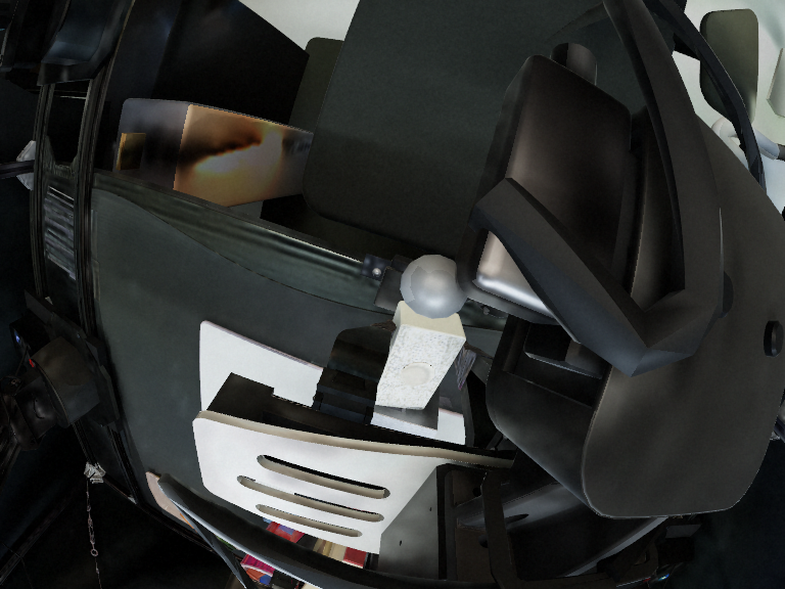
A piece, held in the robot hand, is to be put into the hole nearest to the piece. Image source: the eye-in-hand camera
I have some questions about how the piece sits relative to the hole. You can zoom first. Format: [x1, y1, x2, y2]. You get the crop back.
[330, 290, 500, 460]
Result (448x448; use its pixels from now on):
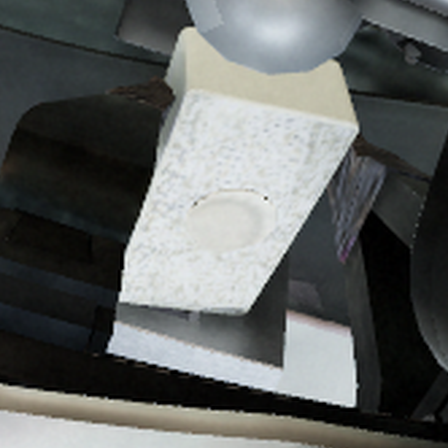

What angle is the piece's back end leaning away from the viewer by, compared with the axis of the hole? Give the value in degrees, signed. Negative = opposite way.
-12

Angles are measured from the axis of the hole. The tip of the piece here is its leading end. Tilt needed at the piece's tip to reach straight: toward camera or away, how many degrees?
Toward, 12°

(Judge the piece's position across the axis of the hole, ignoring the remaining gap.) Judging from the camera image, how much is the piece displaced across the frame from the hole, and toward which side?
12 mm toward the right

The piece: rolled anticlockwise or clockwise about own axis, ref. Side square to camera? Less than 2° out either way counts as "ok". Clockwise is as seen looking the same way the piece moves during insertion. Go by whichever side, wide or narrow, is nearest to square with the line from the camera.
anticlockwise

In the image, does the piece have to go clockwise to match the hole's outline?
Yes.

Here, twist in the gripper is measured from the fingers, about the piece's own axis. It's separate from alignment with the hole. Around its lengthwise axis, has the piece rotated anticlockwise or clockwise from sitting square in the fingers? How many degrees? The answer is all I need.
anticlockwise, 9°

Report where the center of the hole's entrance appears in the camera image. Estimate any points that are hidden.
(130, 270)

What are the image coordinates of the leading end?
(176, 276)

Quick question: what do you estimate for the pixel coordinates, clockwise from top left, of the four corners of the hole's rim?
(69, 221), (208, 264), (197, 323), (45, 275)

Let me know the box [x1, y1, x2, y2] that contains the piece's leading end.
[109, 235, 244, 317]

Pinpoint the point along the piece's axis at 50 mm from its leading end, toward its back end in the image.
(236, 139)

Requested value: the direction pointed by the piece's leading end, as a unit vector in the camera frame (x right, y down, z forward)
[-0.26, 0.80, 0.55]

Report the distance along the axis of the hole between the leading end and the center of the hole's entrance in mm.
4 mm

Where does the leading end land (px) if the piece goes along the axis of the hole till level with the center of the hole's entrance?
(171, 288)

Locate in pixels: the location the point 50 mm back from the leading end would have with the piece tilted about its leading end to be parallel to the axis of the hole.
(233, 112)
